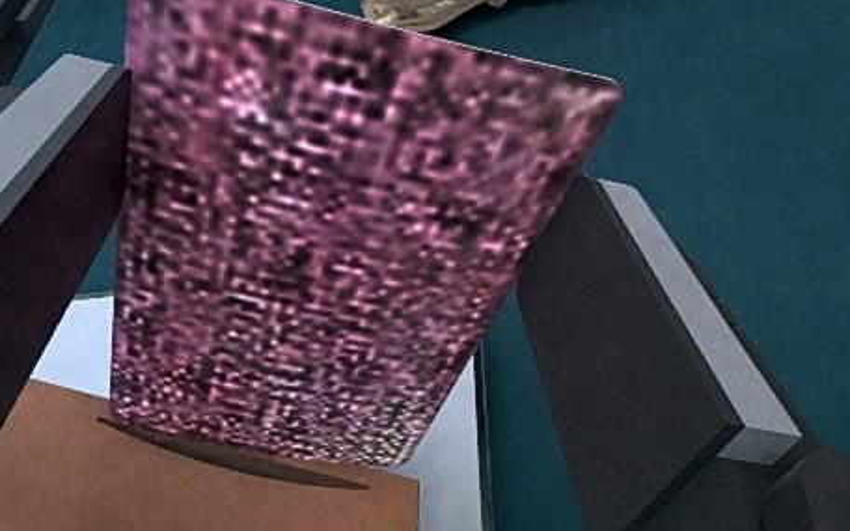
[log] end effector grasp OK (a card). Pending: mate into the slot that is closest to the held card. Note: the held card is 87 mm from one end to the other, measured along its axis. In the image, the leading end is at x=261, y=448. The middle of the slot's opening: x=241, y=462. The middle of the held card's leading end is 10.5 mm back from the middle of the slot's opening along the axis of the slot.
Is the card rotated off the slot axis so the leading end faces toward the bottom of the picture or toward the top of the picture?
down
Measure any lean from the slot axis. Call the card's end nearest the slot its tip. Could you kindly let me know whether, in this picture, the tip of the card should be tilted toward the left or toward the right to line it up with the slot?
The tip should be tilted toward the left.
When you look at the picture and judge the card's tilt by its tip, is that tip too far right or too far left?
The tip is too far right.
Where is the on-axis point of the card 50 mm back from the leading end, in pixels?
x=319, y=265
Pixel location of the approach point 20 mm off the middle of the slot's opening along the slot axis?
x=275, y=432
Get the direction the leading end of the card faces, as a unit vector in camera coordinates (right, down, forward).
[-0.26, 0.79, 0.56]
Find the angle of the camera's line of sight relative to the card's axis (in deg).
29 degrees
